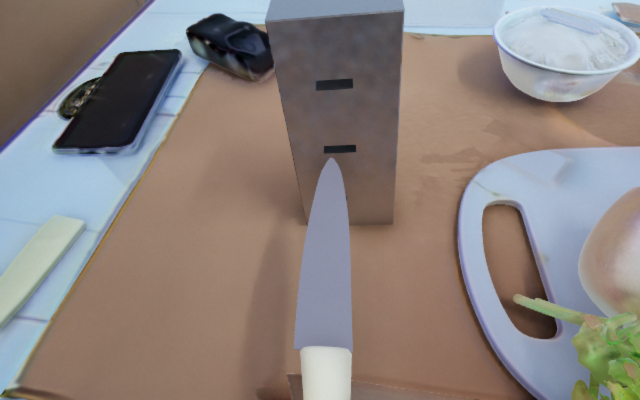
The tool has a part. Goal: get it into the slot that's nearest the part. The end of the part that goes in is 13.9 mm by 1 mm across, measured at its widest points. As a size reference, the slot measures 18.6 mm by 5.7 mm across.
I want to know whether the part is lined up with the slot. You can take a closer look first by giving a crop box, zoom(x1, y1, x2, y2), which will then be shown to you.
zoom(270, 120, 400, 250)
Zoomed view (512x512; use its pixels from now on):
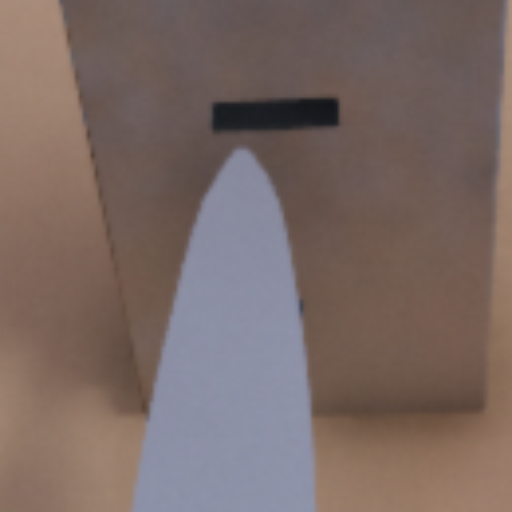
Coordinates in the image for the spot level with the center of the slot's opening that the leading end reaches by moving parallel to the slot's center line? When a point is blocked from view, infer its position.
(245, 84)
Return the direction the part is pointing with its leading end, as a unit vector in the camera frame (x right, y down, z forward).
[0.05, -0.79, 0.62]
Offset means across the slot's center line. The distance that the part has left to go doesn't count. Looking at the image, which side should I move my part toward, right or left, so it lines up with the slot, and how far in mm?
Right, 4 mm
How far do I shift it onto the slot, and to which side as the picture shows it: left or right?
4 mm to the right
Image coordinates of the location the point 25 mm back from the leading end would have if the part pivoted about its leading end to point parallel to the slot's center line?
(237, 285)
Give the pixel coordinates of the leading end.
(242, 149)
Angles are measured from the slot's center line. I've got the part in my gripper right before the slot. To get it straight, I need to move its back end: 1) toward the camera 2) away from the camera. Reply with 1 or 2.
1
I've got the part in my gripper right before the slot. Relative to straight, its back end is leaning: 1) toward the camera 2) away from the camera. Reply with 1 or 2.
2
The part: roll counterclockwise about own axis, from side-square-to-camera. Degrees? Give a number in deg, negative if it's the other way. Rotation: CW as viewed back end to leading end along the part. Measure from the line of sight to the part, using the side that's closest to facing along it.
-5.2
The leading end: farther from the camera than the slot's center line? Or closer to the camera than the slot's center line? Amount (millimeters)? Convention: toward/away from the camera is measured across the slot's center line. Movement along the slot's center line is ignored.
6 mm closer
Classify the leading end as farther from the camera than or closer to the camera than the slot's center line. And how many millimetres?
6 mm closer
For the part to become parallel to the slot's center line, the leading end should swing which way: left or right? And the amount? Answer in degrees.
0.1° left
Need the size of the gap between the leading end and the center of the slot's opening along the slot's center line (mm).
14
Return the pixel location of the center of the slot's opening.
(273, 115)
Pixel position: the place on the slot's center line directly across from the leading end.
(272, 181)
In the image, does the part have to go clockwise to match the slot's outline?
No.
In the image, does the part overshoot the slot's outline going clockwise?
Yes.
